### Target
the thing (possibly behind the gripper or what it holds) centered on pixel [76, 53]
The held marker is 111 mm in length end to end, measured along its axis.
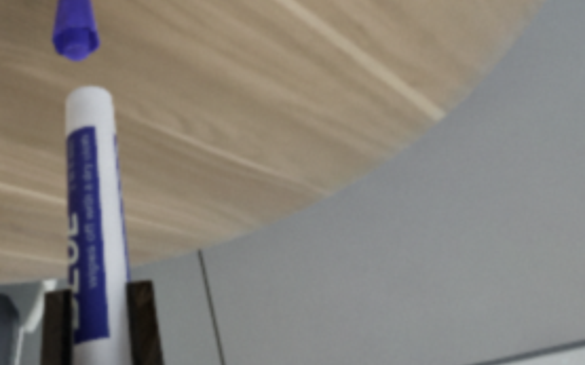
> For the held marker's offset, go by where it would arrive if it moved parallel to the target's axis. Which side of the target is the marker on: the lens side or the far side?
the far side
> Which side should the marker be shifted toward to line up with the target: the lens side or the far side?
the lens side
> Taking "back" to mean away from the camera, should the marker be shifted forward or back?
forward
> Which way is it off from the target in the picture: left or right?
Right
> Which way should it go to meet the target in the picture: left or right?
Left
